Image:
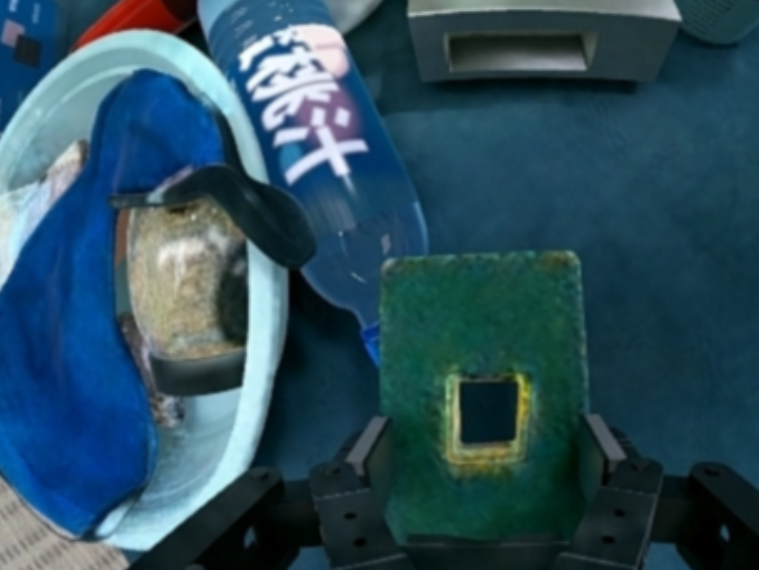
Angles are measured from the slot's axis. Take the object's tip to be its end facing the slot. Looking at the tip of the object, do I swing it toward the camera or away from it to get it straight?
Away
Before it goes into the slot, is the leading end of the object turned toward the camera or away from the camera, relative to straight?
toward
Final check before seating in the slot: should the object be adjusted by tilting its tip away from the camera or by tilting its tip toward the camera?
It should be adjusted by tilting its tip 4.7° away from the camera.
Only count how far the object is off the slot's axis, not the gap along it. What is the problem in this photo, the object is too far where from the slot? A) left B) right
A
